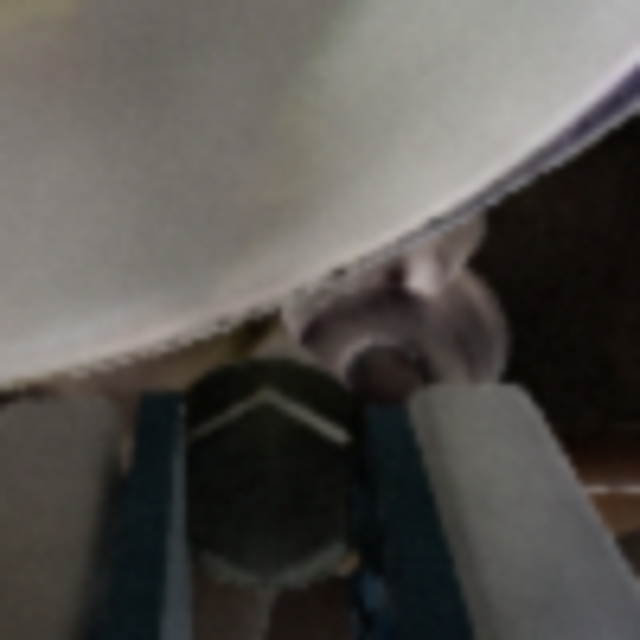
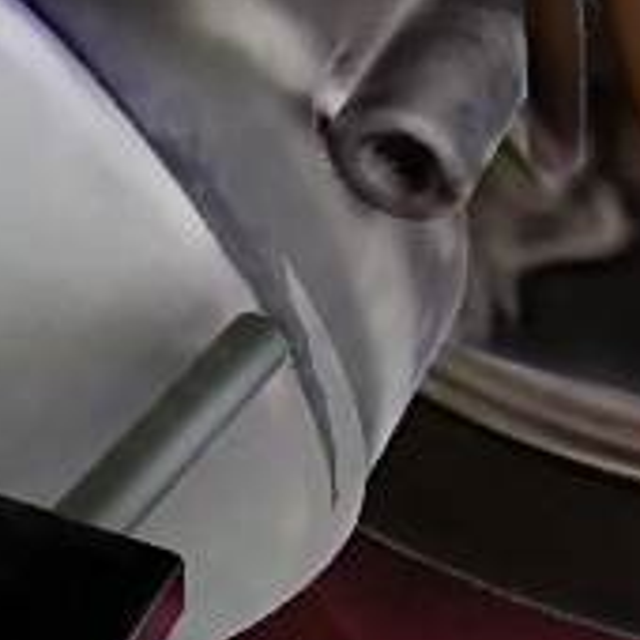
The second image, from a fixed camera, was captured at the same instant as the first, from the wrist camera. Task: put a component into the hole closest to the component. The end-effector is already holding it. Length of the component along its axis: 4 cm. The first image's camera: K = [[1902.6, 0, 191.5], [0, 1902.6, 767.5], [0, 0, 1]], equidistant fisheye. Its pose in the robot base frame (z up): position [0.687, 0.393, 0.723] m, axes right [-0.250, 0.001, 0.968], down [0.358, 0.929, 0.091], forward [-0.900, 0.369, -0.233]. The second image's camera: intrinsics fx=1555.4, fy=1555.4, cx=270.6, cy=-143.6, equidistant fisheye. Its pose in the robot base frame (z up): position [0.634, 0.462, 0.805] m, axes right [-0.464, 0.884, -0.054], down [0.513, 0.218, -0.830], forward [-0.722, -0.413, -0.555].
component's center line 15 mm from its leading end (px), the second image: [169, 438]
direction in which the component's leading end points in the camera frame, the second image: [0.50, -0.34, 0.79]
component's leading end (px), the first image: [284, 384]
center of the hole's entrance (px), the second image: [394, 167]
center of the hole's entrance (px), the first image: [381, 382]
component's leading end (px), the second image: [263, 336]
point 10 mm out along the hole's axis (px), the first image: [360, 404]
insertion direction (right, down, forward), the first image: [0.25, -0.36, 0.90]
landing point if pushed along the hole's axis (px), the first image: [338, 340]
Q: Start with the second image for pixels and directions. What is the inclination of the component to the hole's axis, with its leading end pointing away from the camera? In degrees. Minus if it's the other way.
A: 9
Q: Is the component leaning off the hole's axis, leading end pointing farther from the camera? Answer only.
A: yes
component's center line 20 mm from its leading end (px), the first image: [277, 429]
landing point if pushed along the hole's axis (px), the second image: [364, 183]
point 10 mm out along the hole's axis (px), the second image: [348, 239]
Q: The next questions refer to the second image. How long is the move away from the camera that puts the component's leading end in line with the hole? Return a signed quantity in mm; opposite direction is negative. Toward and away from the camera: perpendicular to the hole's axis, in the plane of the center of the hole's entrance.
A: -4.4
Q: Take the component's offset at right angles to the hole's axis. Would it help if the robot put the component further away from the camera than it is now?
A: No
